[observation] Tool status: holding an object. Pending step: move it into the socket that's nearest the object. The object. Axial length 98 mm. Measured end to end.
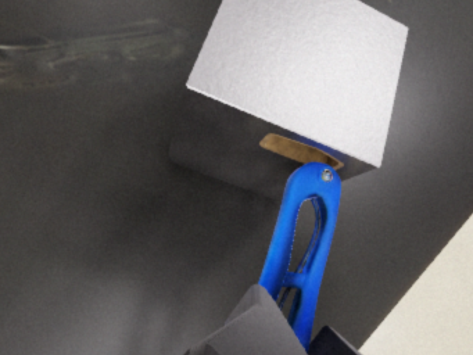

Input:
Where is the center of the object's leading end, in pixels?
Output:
(320, 164)
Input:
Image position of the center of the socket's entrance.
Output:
(302, 153)
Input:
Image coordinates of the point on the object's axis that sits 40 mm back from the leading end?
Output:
(288, 288)
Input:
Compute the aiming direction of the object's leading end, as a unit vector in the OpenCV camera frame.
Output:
[0.26, -0.91, 0.34]
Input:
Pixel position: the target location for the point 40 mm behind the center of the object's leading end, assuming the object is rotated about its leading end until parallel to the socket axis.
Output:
(288, 288)
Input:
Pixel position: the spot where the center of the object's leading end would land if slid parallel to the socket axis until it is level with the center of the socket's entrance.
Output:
(321, 161)
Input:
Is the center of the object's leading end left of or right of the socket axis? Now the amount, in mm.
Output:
right, 7 mm
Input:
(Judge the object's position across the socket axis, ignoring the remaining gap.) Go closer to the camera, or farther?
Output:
Closer.
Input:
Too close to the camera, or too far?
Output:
Too far.
